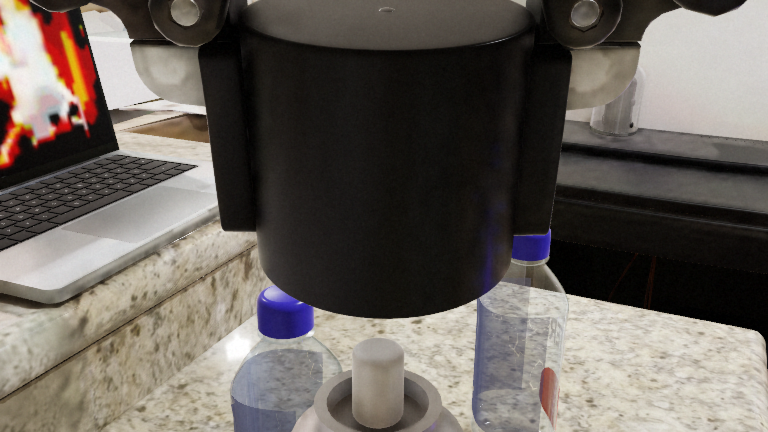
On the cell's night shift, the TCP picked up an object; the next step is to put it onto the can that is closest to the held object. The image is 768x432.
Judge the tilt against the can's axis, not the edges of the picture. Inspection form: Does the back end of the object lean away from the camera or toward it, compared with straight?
The back end leans 8.3° toward the camera.
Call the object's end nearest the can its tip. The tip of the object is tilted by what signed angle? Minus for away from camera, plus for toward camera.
-8.3°
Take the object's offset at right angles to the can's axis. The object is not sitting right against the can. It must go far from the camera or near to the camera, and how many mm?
Far from the camera, by 6.2 mm.
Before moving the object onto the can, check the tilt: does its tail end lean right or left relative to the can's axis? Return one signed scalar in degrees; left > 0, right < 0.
0.1
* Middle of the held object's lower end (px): (385, 244)
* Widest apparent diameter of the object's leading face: 253 px
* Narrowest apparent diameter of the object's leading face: 131 px
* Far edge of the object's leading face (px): (384, 188)
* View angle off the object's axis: 59.1 deg
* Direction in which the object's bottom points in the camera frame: [0.00, 0.88, 0.48]
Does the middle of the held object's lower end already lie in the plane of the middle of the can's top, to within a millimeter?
No
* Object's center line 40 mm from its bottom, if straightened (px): (386, 46)
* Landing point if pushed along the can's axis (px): (384, 363)
